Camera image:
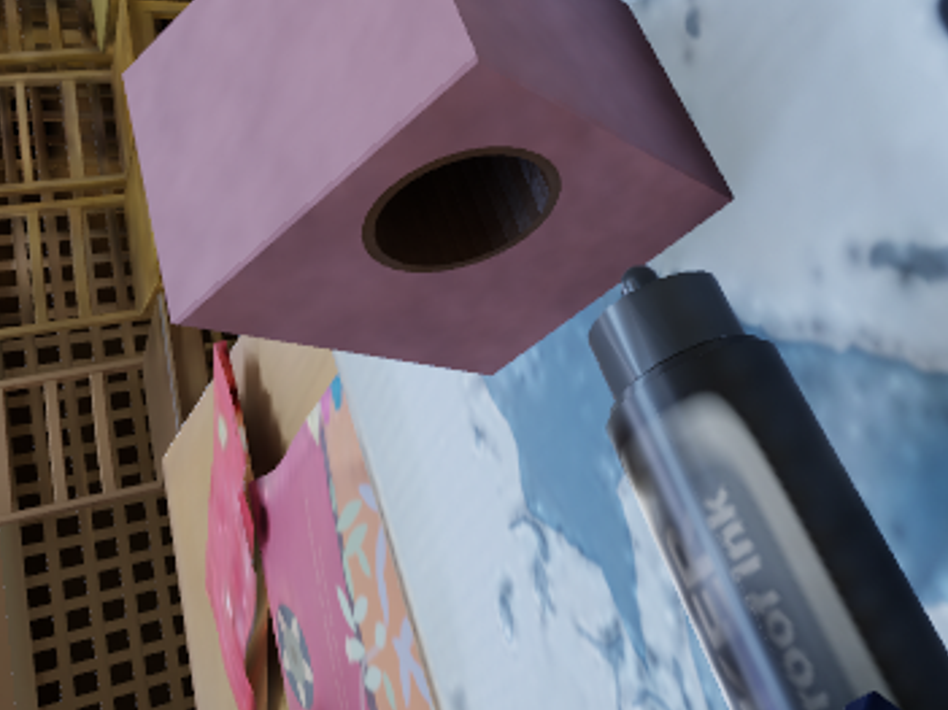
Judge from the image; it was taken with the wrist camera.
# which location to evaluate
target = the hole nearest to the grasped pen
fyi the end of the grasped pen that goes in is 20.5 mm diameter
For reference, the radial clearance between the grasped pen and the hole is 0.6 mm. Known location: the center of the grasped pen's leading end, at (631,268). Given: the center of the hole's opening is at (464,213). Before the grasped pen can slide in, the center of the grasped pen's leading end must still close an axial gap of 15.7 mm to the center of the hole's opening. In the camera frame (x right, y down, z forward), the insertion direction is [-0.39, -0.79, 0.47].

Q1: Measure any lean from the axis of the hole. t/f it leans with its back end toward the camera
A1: false

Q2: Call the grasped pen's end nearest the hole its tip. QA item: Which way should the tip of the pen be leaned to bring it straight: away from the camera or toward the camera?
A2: The tip should be leaned 1.8° away from the camera.

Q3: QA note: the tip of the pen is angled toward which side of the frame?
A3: Left

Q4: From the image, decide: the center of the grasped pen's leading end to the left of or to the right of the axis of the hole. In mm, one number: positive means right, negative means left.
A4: +15.4

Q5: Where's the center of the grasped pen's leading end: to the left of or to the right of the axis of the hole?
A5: Right
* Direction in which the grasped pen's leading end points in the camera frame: [-0.42, -0.79, 0.44]
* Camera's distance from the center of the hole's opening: 12.4 cm
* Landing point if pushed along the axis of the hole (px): (582,163)
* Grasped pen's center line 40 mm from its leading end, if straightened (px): (790,610)
